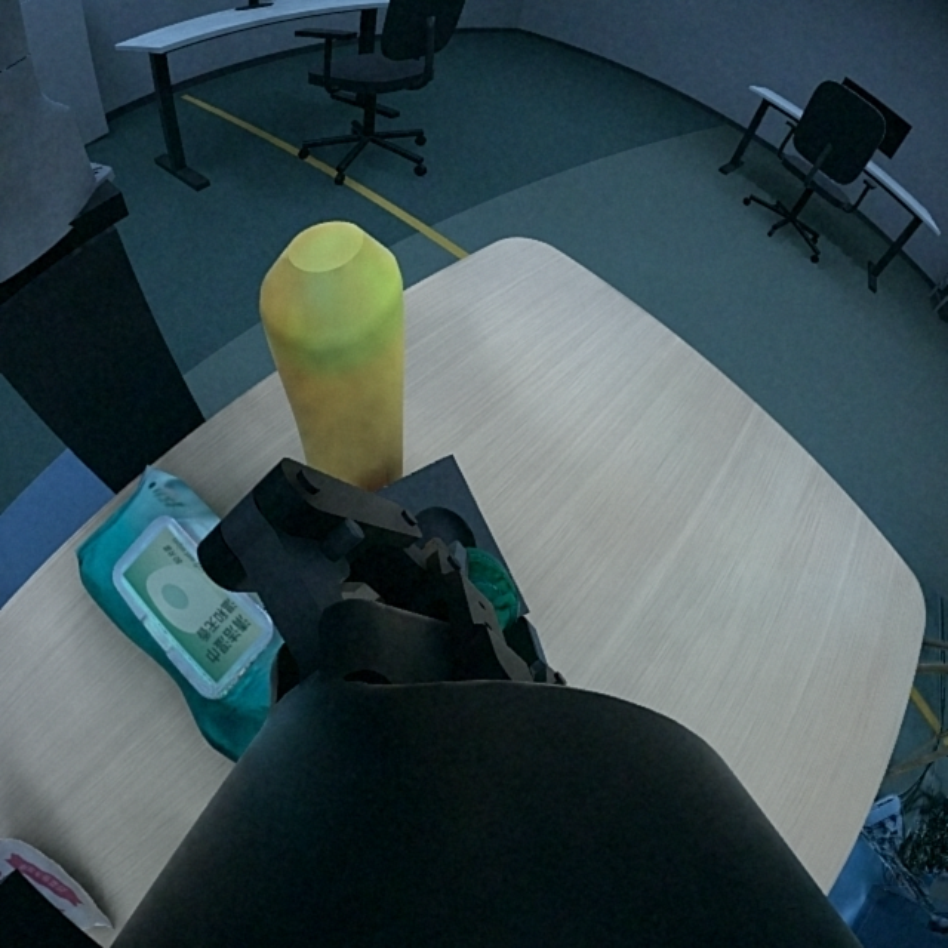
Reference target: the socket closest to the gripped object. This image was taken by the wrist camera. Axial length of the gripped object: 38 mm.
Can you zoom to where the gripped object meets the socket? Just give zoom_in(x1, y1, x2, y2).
zoom_in(390, 430, 620, 660)
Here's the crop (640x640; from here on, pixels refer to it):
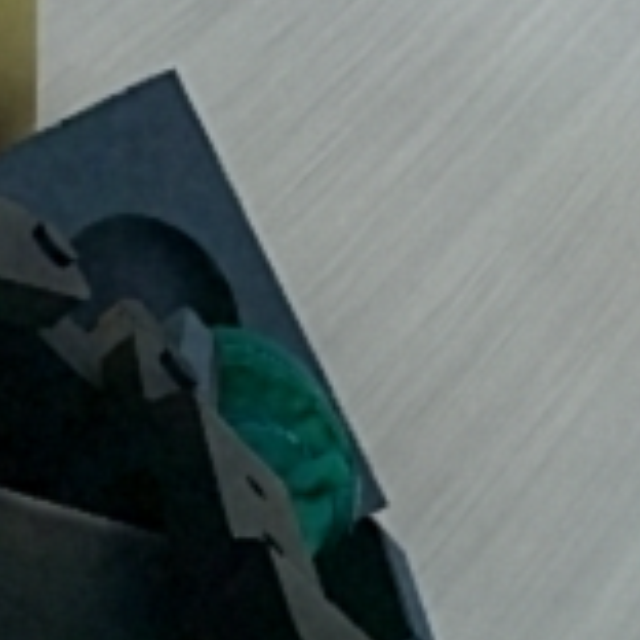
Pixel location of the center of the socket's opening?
(143, 322)
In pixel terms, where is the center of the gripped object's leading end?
(237, 439)
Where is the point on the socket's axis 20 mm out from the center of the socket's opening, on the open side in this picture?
(152, 342)
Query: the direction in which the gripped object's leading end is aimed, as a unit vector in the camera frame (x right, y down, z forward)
[-0.07, 0.02, 1.00]
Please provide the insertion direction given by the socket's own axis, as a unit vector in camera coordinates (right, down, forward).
[-0.14, -0.01, 0.99]
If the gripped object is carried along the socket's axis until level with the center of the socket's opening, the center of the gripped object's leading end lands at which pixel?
(209, 392)
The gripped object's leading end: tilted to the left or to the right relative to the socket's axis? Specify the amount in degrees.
right, 4.1°
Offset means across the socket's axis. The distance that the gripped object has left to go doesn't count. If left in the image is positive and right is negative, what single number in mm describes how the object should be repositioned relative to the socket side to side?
+11 mm
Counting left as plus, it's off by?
-11 mm
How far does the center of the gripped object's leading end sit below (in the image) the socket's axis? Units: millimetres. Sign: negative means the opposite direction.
13
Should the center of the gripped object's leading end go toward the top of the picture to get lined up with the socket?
yes
